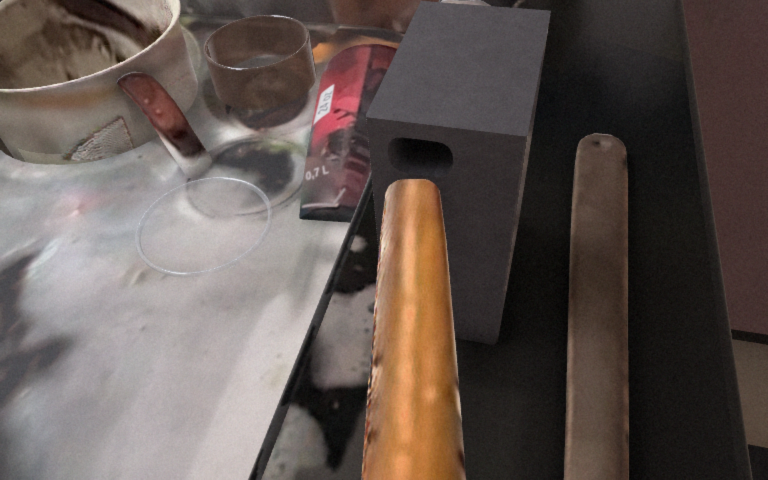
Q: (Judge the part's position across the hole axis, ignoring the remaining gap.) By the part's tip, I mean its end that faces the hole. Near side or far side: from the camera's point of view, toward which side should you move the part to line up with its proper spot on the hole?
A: Far side
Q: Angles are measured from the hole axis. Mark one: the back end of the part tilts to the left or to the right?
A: right
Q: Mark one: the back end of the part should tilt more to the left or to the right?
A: left
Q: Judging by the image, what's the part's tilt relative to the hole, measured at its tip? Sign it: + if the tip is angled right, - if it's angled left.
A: -14°
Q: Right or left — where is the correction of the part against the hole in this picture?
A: Left
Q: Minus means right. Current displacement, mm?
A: -1 mm
